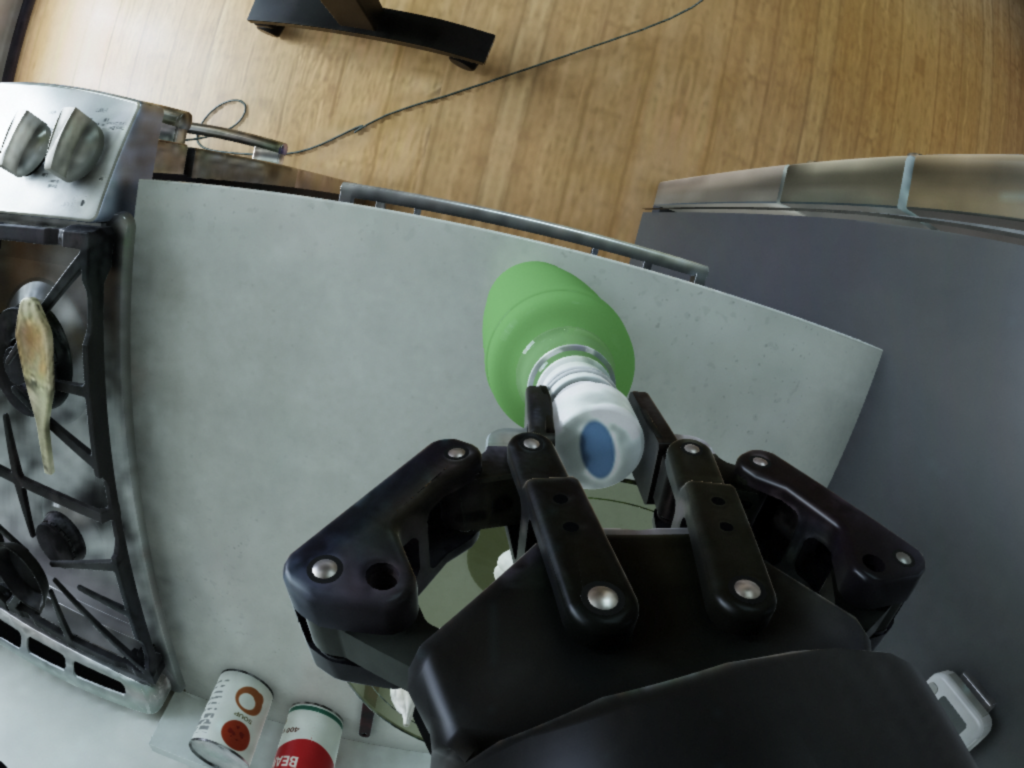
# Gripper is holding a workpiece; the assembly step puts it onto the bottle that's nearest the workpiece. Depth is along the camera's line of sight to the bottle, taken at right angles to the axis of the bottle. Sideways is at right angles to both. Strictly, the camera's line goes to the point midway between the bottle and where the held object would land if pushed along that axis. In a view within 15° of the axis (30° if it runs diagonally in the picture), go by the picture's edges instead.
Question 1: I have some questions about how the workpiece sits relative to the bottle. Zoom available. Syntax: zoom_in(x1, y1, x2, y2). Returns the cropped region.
zoom_in(480, 320, 660, 500)
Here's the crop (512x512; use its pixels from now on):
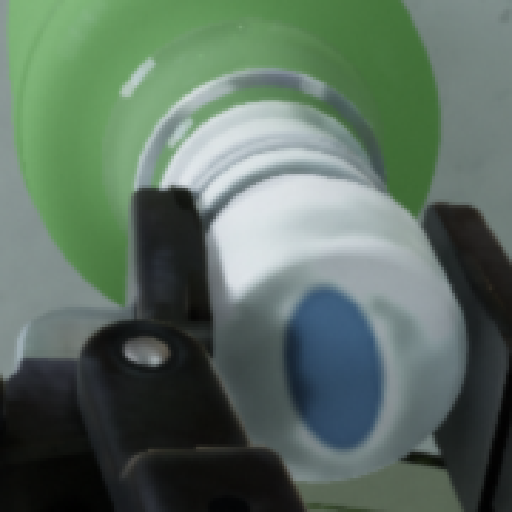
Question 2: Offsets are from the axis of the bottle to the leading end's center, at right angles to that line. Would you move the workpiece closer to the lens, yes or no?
Yes
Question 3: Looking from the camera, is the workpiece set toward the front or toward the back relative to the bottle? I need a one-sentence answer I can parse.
It is set toward the back.
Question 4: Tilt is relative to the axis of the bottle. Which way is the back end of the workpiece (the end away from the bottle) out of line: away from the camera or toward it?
Away from the camera
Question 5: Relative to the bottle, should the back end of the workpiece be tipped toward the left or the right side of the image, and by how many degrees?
Toward the right side, 3.8 degrees
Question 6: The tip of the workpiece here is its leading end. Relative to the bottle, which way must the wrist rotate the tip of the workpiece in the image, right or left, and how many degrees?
Left, 3.8 degrees
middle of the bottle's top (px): [294, 264]
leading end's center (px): [311, 297]
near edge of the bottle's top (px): [248, 170]
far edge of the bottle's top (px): [337, 352]
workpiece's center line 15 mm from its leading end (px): [332, 361]
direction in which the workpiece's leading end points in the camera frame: [-0.01, -0.39, 0.92]
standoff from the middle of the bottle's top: 4 mm
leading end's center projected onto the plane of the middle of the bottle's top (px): [305, 285]
